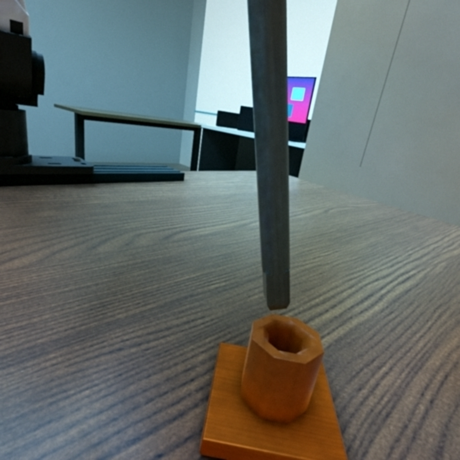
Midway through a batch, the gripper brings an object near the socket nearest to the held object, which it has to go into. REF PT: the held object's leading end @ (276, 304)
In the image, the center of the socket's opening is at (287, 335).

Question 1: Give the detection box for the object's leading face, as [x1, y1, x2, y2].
[265, 297, 288, 312]
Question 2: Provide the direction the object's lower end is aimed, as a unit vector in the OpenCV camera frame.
[0.09, 0.91, 0.40]
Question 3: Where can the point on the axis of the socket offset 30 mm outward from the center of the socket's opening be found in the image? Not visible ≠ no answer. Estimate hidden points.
(304, 264)
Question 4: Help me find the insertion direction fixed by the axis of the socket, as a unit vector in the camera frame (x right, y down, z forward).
[-0.14, 0.93, 0.33]
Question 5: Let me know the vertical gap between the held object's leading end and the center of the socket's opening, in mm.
13.1
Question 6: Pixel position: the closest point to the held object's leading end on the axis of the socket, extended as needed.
(294, 306)
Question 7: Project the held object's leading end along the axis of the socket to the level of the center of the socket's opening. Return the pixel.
(269, 334)
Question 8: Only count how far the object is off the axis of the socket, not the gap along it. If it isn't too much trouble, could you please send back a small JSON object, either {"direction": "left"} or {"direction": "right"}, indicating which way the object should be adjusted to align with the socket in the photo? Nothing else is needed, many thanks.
{"direction": "right"}
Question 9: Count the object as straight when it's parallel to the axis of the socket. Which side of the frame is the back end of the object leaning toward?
Left
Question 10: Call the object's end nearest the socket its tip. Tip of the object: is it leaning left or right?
Right.
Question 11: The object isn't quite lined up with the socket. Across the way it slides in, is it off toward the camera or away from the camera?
toward
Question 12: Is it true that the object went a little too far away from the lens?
No
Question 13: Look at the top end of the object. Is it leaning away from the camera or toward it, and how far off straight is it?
Toward the camera, 8 degrees
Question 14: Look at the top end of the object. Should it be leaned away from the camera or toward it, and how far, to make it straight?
Away from the camera, 8 degrees
